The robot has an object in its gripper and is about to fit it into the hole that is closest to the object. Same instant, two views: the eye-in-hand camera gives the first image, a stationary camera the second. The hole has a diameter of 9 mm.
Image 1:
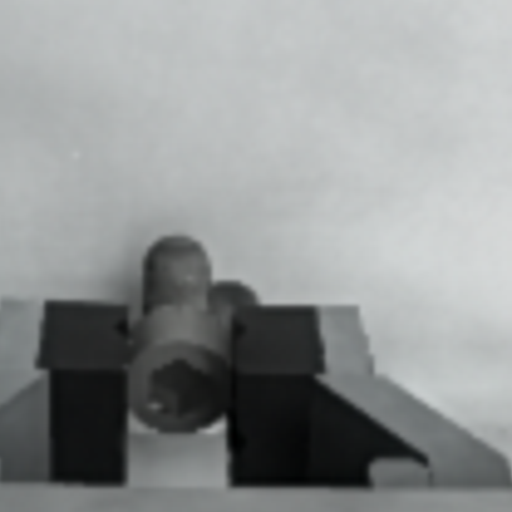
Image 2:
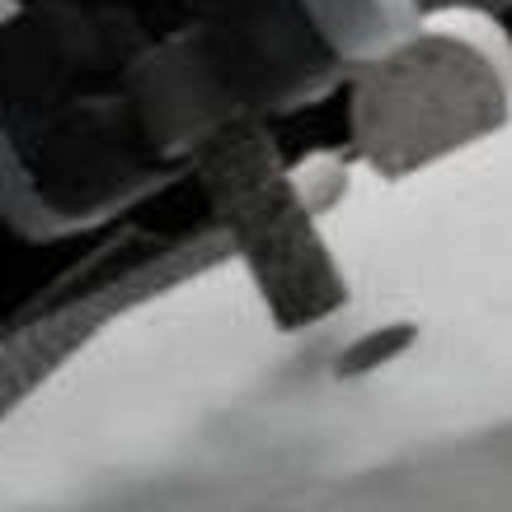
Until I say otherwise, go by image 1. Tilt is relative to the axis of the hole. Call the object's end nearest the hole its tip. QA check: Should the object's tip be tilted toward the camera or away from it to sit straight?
The tip should be tilted 9° toward the camera.
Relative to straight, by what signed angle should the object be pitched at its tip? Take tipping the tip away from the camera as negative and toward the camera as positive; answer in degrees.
+9°
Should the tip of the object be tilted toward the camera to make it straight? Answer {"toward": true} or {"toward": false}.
{"toward": true}
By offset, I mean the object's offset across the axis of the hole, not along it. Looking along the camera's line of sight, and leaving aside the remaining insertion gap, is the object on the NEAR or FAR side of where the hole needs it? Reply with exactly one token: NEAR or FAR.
NEAR
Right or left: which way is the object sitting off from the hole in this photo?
left
